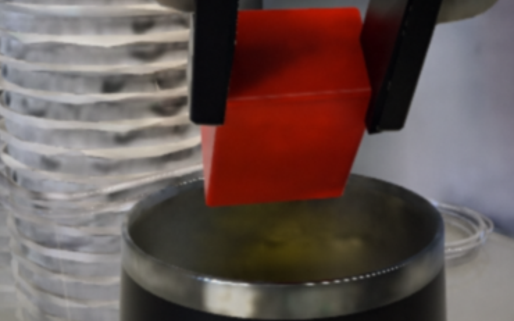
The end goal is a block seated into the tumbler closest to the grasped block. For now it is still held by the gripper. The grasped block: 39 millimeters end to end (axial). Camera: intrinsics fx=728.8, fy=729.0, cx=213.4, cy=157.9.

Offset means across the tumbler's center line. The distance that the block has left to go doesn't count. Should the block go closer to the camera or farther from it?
Closer
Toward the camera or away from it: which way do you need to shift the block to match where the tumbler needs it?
Toward
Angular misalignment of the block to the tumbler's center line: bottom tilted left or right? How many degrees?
Left, 8.5°
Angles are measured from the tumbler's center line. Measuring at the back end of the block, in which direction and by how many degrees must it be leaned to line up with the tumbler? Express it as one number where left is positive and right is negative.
+8.5°
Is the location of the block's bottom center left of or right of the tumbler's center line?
Left
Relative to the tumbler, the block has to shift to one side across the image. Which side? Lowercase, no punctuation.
right
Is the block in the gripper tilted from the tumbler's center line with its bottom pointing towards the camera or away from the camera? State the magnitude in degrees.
Away, 27.3°
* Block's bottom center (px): (268, 161)
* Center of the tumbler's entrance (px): (279, 216)
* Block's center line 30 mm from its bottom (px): (286, 69)
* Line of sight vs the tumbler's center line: 68.3°
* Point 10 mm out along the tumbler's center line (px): (279, 178)
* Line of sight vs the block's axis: 45.8°
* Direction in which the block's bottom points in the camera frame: [-0.09, 0.71, 0.70]
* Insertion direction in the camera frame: [0.03, 0.96, 0.29]
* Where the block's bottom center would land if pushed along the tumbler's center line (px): (268, 204)
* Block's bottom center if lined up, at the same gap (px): (279, 172)
